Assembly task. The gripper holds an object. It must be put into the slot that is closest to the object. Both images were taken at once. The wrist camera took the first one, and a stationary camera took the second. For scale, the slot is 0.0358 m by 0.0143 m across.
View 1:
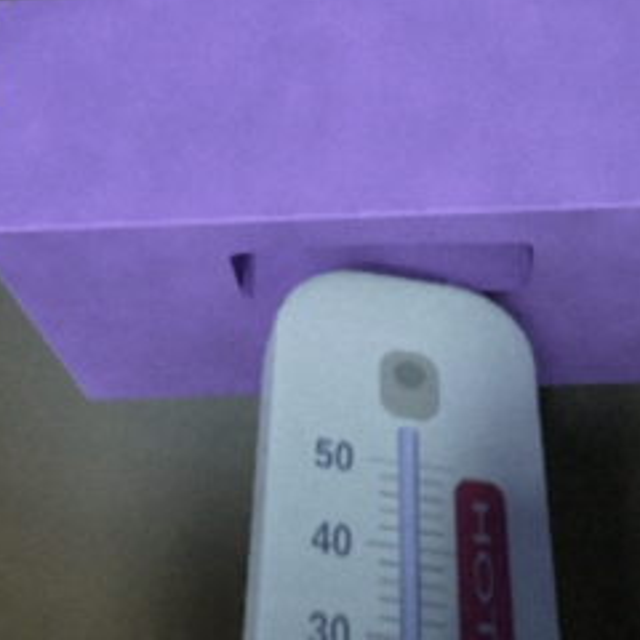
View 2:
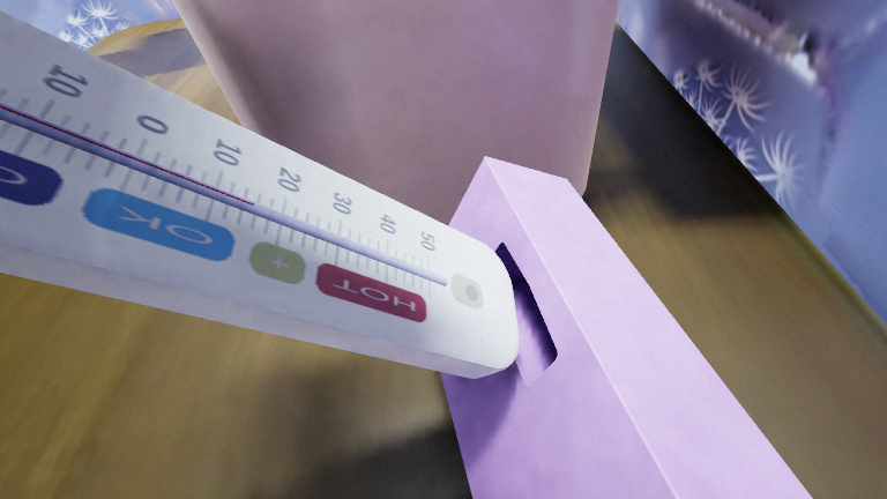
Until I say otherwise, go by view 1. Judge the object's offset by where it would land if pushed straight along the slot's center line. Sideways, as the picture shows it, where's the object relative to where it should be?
Too far right
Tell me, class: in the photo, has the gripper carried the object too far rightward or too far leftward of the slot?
It has carried it too far rightward.
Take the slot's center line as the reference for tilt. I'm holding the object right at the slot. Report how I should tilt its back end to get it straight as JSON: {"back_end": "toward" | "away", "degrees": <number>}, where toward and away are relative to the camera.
{"back_end": "away", "degrees": 15}
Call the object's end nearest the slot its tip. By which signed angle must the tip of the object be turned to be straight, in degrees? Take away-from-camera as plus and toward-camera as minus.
-15°
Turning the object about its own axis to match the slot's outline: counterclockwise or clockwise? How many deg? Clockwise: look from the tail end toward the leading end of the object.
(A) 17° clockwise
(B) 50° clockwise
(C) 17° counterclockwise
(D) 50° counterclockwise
C
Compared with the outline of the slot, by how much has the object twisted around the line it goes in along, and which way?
Clockwise, 17°.
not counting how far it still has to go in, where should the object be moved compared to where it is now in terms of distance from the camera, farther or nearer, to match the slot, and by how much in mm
nearer, 2 mm
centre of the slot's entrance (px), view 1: x=382, y=270
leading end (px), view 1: x=398, y=297
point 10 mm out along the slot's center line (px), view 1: x=383, y=347
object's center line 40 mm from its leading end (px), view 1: x=401, y=600
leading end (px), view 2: x=504, y=316
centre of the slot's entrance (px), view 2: x=515, y=307
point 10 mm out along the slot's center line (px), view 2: x=479, y=303
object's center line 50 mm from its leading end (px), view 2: x=307, y=245
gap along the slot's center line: 3 mm
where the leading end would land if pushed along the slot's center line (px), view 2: x=514, y=317
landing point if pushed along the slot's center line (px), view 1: x=398, y=275
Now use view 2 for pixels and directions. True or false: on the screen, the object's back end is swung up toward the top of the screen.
True
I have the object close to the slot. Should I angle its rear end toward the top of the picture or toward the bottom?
Bottom
